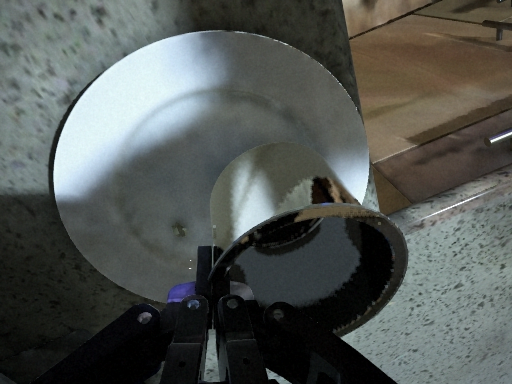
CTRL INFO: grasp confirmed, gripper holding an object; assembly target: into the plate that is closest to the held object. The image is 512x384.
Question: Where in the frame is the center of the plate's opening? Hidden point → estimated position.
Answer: (224, 202)

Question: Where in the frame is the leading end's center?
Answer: (272, 197)

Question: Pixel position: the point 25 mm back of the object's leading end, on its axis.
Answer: (282, 219)

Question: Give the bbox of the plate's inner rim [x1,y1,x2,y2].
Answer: [63, 45, 361, 304]

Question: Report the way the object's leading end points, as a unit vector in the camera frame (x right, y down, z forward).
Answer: [-0.19, -0.53, 0.83]

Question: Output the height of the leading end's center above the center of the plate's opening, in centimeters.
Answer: 1.7

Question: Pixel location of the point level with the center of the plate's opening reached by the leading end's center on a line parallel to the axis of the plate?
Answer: (267, 185)

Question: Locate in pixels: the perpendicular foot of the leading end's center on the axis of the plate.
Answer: (227, 215)

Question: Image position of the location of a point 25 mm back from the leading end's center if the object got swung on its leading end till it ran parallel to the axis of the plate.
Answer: (282, 218)

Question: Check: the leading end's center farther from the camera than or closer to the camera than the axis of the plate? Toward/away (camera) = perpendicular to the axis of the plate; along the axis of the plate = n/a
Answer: Closer

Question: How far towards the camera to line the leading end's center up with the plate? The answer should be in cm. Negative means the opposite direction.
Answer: -0.2

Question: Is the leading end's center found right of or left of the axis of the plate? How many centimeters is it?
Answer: 3.3 cm right

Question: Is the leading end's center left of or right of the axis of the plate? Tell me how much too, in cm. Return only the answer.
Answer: 3.3 cm right

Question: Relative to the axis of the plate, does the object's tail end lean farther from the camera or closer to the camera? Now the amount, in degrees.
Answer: 1.6° farther

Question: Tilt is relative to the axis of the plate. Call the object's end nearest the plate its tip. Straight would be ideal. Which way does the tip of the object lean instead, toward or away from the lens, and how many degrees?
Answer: Toward the lens, 1.6°

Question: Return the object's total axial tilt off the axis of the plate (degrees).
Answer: 1.6
